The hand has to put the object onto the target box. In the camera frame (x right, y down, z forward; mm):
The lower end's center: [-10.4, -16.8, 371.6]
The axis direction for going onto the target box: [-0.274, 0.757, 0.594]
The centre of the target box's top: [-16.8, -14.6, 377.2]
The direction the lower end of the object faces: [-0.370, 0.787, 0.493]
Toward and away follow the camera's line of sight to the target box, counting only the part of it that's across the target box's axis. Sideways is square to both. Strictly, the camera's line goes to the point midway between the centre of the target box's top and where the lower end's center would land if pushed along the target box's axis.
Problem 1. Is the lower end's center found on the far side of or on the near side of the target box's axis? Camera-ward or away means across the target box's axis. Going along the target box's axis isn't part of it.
near side
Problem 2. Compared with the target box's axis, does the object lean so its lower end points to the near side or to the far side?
near side
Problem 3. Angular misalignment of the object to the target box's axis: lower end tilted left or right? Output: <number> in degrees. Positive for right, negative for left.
-5
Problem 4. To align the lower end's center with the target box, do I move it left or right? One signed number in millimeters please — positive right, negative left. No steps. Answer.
-5.1
